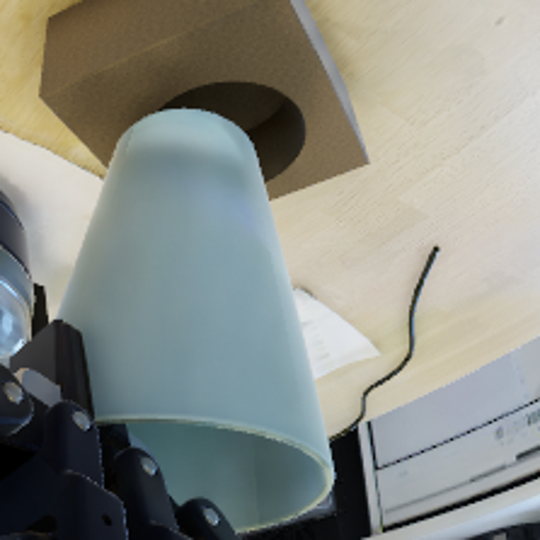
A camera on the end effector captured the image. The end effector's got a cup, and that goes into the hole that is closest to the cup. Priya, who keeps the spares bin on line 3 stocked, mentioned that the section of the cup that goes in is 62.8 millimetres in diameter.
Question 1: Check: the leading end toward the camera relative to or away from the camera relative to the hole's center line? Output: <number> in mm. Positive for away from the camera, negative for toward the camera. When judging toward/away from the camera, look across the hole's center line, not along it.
-11.1
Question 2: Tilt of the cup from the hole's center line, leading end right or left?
Right
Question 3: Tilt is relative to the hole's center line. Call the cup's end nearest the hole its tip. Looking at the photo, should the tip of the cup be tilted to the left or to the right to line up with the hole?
To the left.
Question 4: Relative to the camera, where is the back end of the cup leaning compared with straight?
Toward the camera
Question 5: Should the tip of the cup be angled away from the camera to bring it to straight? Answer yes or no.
no
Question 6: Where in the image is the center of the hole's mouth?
(225, 142)
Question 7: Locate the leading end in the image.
(185, 163)
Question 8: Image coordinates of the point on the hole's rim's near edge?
(219, 82)
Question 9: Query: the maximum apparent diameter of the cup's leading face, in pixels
143
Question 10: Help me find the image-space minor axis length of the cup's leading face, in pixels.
106
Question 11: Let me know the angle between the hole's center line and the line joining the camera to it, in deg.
48
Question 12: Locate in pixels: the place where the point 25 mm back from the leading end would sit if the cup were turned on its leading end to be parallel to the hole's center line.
(189, 217)
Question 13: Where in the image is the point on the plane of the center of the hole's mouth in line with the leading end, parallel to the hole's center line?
(181, 128)
